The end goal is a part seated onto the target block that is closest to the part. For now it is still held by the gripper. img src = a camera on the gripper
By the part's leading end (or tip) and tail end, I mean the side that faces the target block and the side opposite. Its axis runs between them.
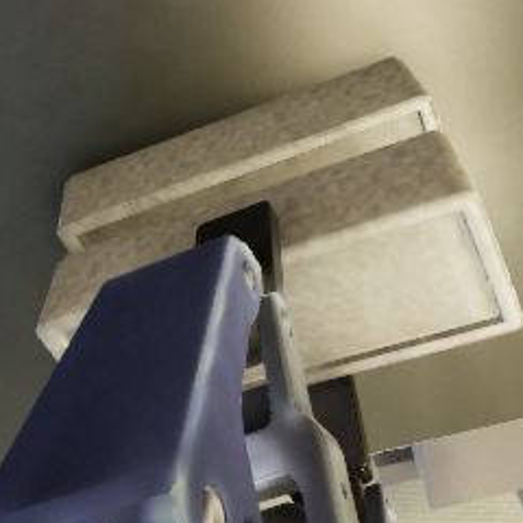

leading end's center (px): (269, 250)
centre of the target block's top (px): (265, 220)
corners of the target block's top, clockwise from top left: (52, 230), (432, 91), (465, 210), (119, 333)
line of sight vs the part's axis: 41 deg
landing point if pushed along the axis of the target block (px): (265, 227)
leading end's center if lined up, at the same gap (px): (269, 243)
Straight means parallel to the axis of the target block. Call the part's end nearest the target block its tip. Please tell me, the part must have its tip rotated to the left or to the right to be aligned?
To the left.
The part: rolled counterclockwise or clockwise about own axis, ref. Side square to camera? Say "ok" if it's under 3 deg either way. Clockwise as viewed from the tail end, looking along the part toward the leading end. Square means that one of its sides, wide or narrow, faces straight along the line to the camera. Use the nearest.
counterclockwise
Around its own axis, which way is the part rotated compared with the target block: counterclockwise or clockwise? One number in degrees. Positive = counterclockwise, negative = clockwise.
4
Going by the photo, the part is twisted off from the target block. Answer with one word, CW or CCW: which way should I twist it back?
CW
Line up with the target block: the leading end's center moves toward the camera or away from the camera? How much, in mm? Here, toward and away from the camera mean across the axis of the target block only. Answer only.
2.8 mm toward
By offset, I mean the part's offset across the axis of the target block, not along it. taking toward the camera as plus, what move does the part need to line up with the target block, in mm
+2.8 mm
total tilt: 8 deg
